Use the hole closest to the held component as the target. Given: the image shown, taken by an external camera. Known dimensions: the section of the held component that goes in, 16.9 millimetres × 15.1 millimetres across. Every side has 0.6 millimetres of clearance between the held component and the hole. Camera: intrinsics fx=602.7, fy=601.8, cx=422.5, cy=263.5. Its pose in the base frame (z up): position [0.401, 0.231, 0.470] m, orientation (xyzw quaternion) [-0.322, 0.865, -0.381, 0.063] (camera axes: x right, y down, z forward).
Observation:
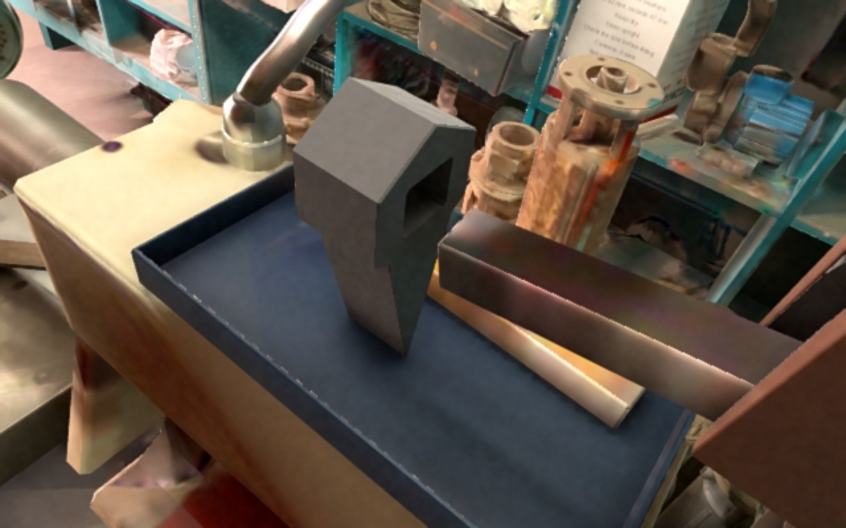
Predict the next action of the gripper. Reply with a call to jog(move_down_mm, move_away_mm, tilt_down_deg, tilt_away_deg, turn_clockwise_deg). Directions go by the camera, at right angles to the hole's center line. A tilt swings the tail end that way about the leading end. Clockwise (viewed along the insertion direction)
jog(-6.6, -6.3, 7, 5, 2)
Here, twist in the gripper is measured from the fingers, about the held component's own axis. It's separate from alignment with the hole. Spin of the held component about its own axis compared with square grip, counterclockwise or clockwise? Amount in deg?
counterclockwise, 8°
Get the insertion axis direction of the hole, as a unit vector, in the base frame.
[1.00, 0.00, 0.00]
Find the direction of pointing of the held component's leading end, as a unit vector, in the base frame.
[0.99, 0.02, -0.14]
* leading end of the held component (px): (453, 246)
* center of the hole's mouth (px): (427, 198)
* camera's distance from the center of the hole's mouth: 14.6 cm
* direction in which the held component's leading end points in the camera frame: [-0.81, -0.39, 0.44]
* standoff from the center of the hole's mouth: 10 mm
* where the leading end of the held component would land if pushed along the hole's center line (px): (422, 226)
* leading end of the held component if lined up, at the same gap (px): (460, 218)
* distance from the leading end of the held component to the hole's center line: 9 mm
